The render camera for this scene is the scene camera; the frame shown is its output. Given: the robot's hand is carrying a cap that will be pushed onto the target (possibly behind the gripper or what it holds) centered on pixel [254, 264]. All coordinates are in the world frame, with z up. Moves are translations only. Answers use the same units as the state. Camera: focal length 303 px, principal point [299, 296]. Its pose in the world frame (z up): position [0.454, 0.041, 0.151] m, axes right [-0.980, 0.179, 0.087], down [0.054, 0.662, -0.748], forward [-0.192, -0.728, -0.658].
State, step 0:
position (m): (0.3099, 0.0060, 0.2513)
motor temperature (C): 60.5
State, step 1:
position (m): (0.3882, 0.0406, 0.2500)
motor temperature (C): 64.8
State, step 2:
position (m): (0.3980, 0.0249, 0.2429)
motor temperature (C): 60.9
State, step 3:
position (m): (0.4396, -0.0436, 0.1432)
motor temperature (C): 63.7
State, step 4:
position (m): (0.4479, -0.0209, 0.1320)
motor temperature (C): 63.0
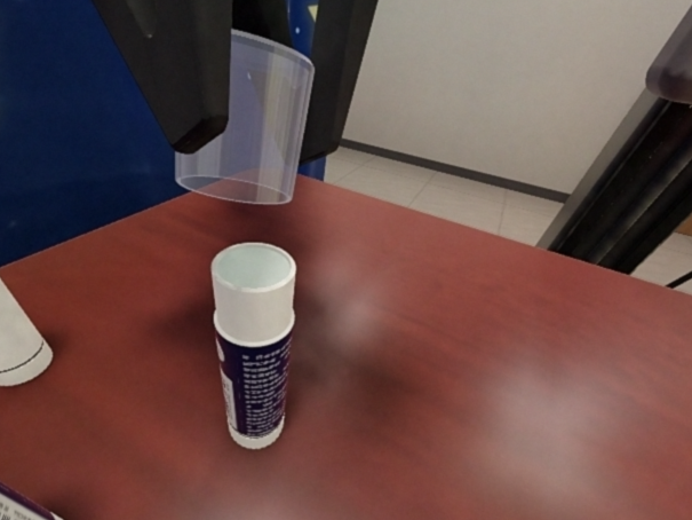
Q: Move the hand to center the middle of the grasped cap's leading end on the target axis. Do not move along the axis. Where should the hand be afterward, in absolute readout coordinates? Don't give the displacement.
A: (0.4442, -0.0208, 0.1320)
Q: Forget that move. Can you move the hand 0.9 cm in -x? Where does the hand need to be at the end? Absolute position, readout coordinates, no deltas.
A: (0.4389, -0.0209, 0.1320)
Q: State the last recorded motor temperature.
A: 63.0 C
